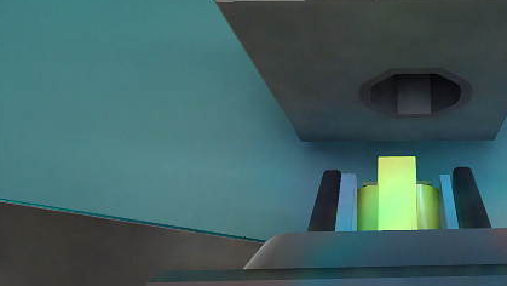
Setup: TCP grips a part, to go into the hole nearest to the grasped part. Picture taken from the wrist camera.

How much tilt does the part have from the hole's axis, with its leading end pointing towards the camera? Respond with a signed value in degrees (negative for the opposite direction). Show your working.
If it were straight, the part would be seen about 78° from end-on
It's seen about 68° from end-on
Its back end leans 78 - 68 = 10° nearer to the camera, so its leading end points further from the camera
So: -10
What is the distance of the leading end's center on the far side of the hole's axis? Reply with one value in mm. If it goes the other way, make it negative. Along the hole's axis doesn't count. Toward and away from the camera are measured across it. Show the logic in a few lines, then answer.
Leading end at (397, 178), hole at (415, 95)
Gap along the axis ≈ 22.2 mm
Pushed straight in, it lands at (397, 86)
Its miss has a component of 9.1 px nearer to the camera
Scale that way ≈ 1.44 px/mm
Offset = 9.1 / 1.44 = 6.3 mm
So: -6.3
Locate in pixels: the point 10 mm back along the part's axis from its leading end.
(398, 220)
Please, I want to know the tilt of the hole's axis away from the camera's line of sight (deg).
70
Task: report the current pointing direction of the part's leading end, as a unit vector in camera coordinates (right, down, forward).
[0.00, -0.91, 0.42]
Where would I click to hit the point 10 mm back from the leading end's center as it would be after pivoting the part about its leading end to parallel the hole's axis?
(397, 222)
